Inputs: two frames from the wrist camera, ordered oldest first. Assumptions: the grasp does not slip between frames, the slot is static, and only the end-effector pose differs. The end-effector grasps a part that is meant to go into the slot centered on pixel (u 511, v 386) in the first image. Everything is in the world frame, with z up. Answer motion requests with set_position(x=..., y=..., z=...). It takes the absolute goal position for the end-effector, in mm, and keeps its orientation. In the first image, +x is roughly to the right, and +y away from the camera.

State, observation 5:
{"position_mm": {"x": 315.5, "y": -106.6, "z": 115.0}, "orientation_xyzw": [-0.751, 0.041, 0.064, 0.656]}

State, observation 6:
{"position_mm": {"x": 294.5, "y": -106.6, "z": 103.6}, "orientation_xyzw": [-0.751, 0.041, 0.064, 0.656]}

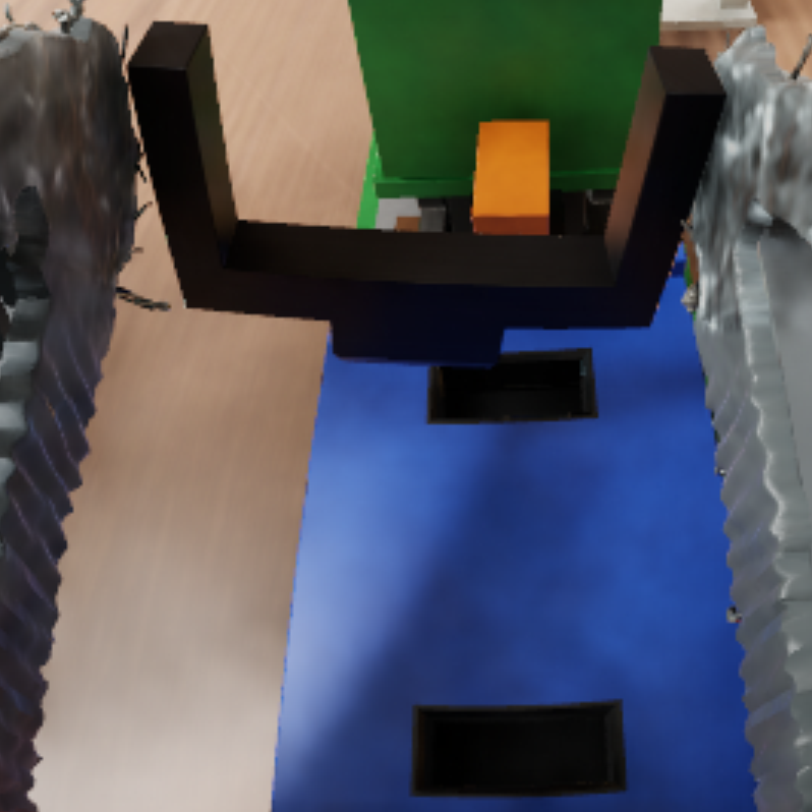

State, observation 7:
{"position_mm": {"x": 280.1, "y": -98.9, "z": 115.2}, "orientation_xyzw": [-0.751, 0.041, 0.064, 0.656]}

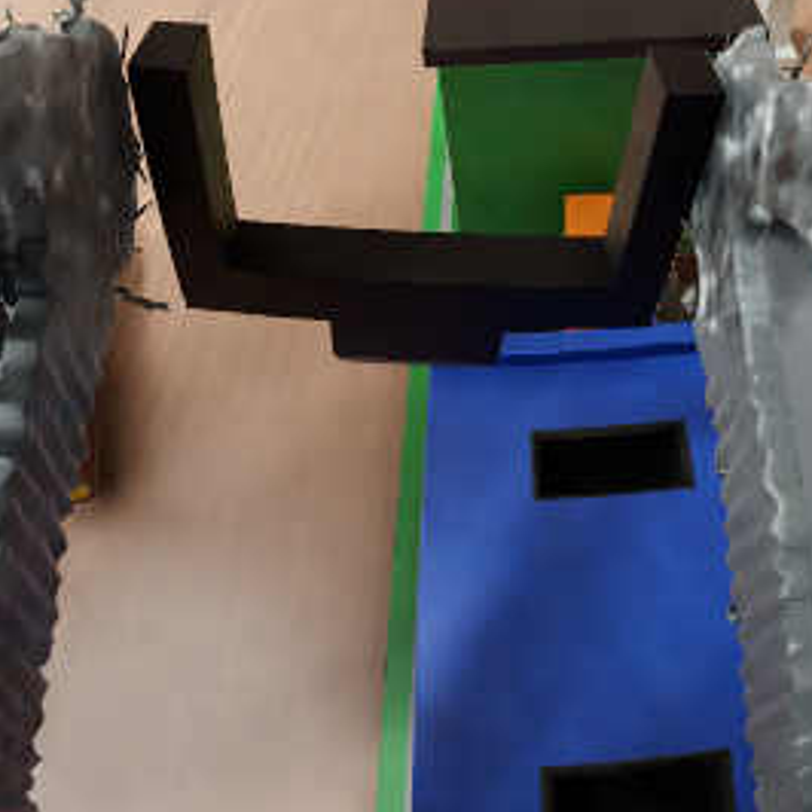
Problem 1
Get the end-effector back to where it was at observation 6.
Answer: set_position(x=294.5, y=-106.6, z=103.6)

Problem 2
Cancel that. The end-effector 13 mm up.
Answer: set_position(x=280.1, y=-98.9, z=128.2)
